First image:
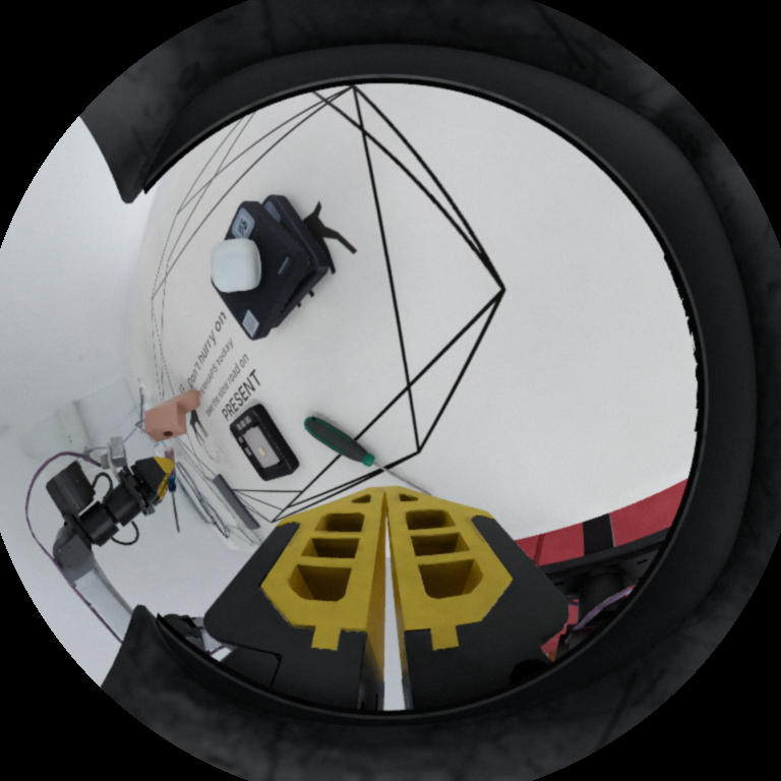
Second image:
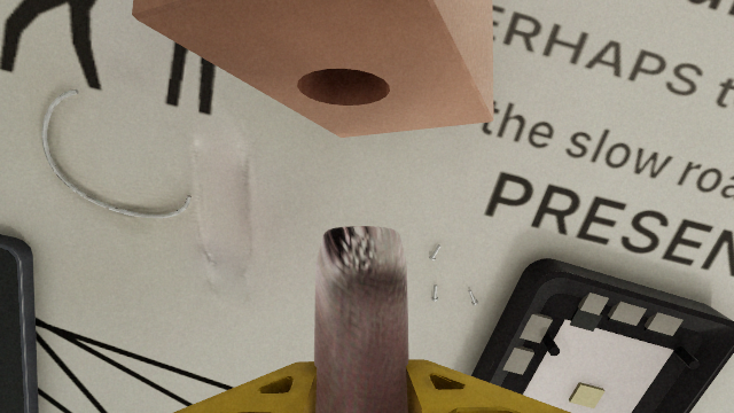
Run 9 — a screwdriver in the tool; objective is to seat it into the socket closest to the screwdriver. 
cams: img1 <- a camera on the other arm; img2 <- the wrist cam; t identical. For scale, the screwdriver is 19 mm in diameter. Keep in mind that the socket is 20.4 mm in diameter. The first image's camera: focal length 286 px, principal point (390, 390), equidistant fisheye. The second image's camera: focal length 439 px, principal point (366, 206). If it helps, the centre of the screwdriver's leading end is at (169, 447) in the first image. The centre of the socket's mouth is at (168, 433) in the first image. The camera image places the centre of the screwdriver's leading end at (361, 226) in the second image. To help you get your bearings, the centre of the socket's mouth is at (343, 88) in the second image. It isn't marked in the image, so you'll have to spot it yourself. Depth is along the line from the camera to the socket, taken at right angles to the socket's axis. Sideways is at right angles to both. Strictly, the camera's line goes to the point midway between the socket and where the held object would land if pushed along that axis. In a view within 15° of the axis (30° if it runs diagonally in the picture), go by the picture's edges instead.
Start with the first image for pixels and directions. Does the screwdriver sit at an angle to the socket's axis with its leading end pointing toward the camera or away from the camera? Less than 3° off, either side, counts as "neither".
neither

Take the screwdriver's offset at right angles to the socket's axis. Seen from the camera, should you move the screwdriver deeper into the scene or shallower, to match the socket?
Deeper

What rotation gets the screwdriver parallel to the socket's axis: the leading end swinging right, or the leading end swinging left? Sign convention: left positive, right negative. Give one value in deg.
3

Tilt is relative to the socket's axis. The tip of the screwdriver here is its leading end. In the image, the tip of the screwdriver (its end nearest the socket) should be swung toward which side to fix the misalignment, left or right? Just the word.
left
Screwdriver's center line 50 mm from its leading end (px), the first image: (170, 473)
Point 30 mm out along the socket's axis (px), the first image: (169, 448)
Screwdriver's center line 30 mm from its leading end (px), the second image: (361, 374)
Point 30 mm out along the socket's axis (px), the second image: (339, 223)
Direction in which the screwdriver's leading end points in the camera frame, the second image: [0.00, -0.98, 0.17]
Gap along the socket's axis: 30.5 mm
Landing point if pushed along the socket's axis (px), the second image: (365, 88)
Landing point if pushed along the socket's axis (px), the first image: (167, 432)
